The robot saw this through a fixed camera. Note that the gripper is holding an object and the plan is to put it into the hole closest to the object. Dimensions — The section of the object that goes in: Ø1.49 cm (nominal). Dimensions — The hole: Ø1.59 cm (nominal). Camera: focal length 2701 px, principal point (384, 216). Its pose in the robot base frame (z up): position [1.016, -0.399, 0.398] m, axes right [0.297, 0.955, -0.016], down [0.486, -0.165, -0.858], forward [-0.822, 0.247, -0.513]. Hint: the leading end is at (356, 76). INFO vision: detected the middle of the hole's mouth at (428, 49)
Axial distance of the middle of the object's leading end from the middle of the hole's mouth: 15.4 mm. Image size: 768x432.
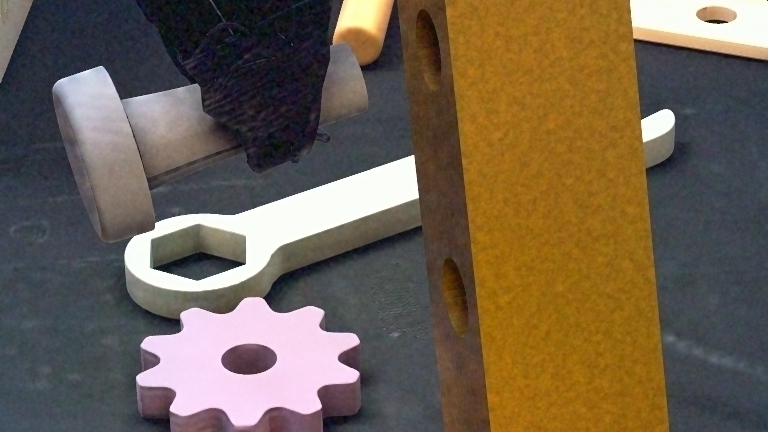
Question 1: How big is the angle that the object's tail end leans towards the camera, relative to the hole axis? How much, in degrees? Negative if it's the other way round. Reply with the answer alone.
-3
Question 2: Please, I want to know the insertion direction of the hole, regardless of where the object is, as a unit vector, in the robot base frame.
[0.00, 1.00, 0.00]
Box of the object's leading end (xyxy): [343, 41, 369, 110]
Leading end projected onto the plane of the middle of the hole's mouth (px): (432, 63)
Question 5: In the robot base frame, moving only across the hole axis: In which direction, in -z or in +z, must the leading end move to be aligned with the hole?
+z
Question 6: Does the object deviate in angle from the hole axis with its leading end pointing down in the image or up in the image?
Up
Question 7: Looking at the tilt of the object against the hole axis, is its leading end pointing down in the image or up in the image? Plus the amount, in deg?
Up, 8°
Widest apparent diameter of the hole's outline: 82 px
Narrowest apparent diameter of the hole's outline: 22 px
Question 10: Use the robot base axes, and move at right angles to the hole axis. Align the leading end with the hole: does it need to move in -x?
Yes
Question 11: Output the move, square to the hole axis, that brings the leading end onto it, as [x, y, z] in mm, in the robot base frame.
[-2.7, 0.0, 1.8]
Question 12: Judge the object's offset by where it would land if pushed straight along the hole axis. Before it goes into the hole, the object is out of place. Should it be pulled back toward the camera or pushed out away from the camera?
Pushed out
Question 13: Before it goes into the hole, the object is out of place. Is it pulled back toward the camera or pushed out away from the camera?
Pulled back
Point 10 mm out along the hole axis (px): (378, 57)
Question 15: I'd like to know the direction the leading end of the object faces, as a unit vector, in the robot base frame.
[-0.02, 0.99, 0.15]
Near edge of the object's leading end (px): (363, 75)
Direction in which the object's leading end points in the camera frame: [0.93, -0.30, 0.19]
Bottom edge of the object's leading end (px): (366, 111)
